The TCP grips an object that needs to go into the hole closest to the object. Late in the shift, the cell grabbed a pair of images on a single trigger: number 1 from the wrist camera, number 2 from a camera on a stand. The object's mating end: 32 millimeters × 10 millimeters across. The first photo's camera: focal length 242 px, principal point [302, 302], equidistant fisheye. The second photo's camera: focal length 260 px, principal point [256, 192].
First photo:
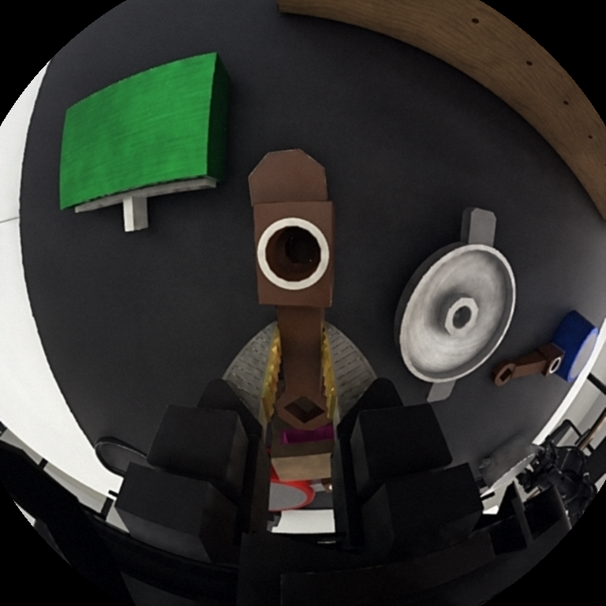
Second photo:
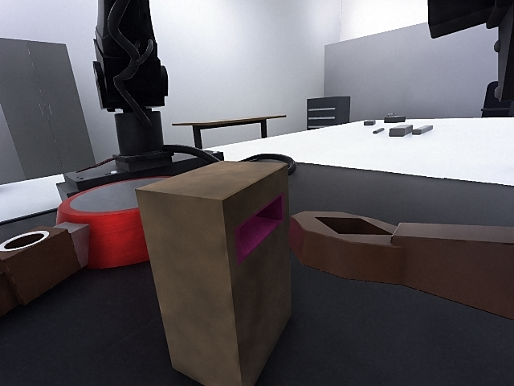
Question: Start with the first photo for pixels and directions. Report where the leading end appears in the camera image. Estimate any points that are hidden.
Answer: [305, 424]

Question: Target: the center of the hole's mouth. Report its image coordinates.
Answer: [308, 434]

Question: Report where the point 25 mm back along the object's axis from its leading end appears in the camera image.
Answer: [305, 395]

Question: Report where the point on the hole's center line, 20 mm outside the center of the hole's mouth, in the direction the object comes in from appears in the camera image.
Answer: [305, 415]

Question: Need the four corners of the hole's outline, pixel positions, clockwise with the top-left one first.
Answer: [284, 430], [332, 425], [335, 437], [283, 443]

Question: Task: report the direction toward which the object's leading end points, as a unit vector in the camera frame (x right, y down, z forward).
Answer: [0.01, 0.94, 0.34]

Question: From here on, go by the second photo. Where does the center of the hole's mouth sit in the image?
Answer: [264, 223]

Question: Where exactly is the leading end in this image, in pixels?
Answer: [295, 227]

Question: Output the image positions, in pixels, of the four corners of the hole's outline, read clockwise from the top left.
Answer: [239, 227], [281, 195], [282, 220], [242, 259]

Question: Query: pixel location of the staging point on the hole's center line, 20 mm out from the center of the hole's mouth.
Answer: [318, 232]

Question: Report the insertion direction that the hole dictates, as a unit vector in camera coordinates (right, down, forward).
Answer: [-0.88, -0.09, 0.46]

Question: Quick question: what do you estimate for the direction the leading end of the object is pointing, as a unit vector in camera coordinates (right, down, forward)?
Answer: [-0.82, -0.16, 0.55]

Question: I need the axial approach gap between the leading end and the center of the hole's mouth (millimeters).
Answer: 11.9 mm

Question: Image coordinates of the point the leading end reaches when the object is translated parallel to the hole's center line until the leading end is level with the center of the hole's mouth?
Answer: [265, 222]

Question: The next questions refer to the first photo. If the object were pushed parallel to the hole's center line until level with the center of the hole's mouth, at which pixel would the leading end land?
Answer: [307, 434]

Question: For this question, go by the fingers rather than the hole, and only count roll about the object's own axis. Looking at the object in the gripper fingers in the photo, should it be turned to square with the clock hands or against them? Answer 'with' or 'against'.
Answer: against

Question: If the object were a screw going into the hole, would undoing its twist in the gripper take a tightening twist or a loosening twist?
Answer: It would take a loosening twist of 9.1 degrees.

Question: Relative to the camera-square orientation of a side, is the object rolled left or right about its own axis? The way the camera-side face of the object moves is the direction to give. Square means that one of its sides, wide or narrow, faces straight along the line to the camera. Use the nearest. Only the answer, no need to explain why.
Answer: Left

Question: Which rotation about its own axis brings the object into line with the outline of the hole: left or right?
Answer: Right

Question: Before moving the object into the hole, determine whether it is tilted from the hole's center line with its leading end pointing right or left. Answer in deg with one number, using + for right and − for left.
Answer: -7.1

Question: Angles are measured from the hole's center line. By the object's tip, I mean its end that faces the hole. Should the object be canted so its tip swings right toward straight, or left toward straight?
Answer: Right

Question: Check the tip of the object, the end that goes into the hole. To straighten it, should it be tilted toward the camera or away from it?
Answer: Away from it

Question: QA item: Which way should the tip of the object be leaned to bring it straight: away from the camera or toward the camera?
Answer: The tip should be leaned 1.6° away from the camera.

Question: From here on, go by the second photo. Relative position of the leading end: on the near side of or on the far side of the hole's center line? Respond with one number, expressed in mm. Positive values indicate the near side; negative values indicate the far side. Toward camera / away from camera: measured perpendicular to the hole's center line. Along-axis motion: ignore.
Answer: -0.6
